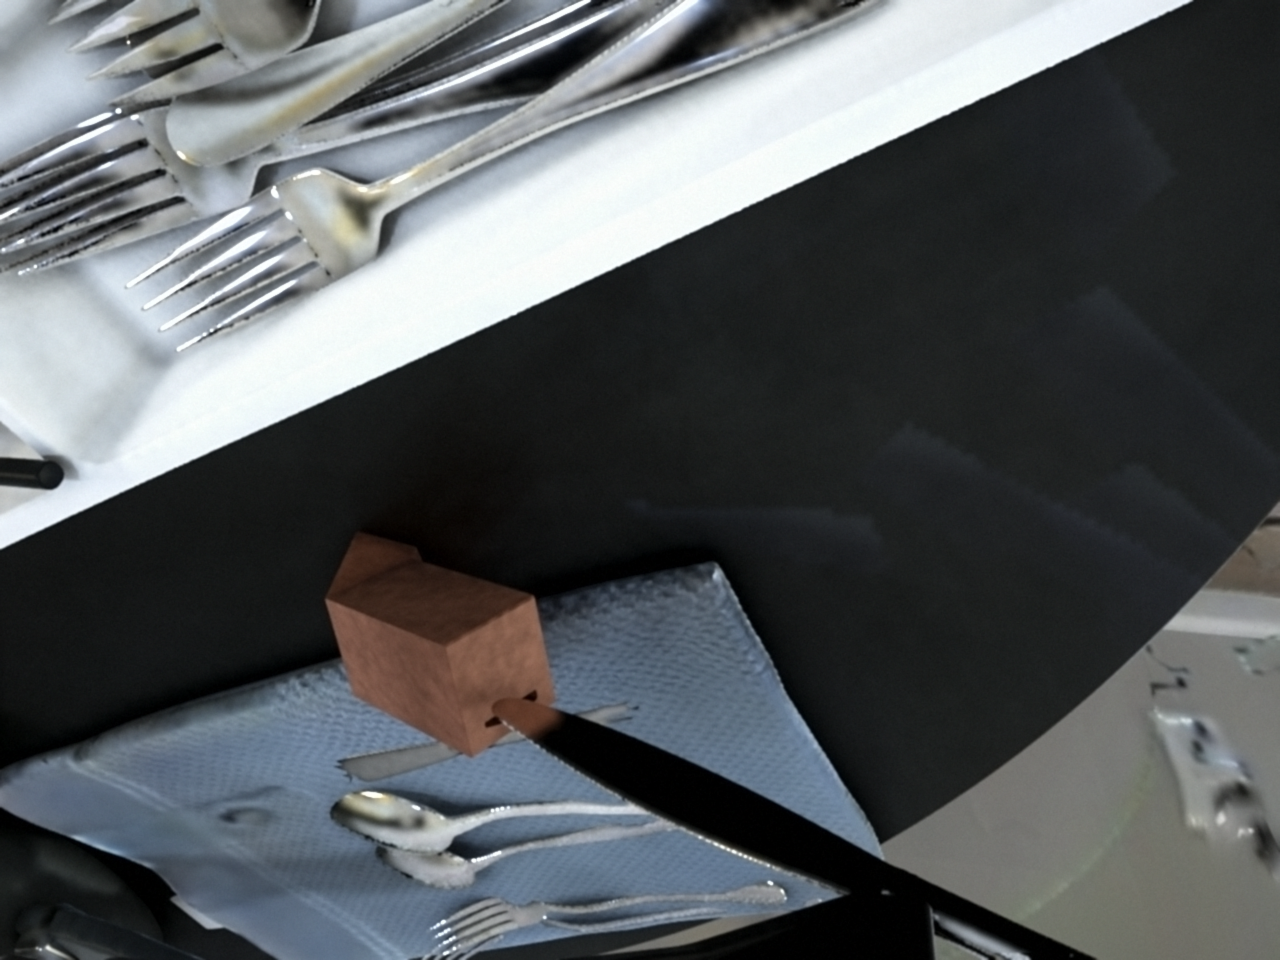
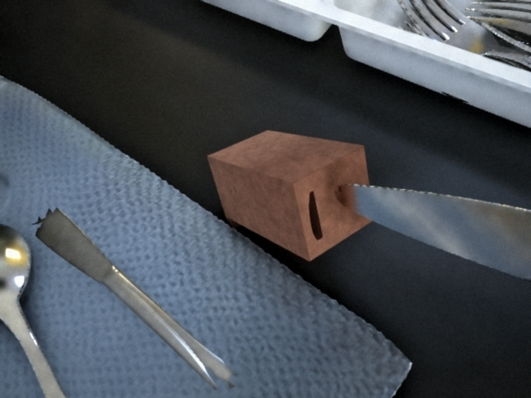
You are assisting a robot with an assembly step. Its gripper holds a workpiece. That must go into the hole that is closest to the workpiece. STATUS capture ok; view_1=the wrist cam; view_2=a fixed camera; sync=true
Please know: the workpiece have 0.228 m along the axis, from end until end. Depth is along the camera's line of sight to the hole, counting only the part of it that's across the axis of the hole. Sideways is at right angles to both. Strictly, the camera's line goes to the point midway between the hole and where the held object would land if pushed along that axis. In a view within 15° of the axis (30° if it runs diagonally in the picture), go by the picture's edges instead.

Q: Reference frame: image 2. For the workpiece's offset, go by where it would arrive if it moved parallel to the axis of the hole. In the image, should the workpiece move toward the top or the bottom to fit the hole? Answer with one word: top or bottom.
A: bottom
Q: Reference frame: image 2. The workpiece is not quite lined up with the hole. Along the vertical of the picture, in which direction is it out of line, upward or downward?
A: Upward
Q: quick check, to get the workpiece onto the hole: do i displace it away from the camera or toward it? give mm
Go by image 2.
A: toward the camera, 2 mm
